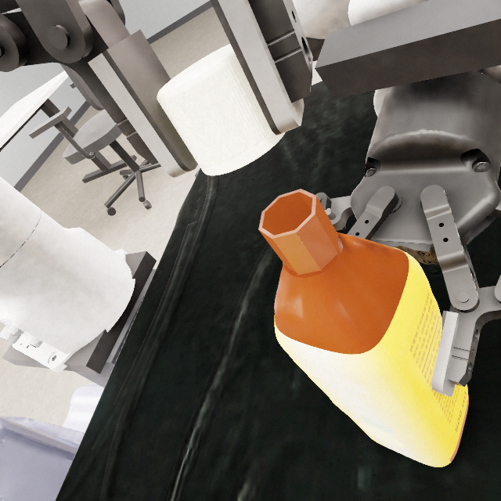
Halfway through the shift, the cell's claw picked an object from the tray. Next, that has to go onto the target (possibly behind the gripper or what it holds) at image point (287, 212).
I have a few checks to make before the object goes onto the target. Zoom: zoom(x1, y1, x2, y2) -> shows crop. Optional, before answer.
zoom(140, 20, 430, 310)
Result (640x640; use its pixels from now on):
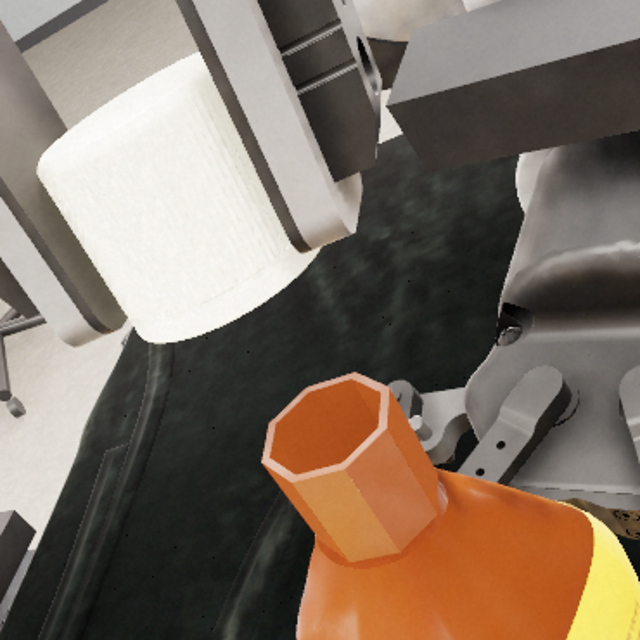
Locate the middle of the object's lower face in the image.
(229, 279)
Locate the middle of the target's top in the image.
(324, 425)
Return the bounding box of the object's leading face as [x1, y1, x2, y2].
[138, 220, 325, 343]
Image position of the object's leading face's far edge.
(211, 253)
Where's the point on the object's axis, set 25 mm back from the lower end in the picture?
(133, 105)
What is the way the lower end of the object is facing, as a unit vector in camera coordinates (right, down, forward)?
[0.46, 0.71, 0.53]
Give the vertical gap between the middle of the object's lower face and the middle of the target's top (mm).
30.2 mm
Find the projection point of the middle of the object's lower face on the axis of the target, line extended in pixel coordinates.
(230, 278)
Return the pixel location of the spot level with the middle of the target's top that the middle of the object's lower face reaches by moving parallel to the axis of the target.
(323, 426)
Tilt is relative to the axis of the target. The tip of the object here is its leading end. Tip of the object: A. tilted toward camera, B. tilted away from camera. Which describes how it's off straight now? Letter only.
A
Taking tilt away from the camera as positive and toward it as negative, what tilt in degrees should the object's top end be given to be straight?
-7°
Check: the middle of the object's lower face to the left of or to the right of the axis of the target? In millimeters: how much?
Left, 0.3 mm
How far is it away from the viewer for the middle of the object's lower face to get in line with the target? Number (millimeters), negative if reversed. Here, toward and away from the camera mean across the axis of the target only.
0.1
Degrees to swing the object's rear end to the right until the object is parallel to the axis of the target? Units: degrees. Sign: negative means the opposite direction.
-4
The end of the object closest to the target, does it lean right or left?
It leans left.
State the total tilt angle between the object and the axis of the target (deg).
8°
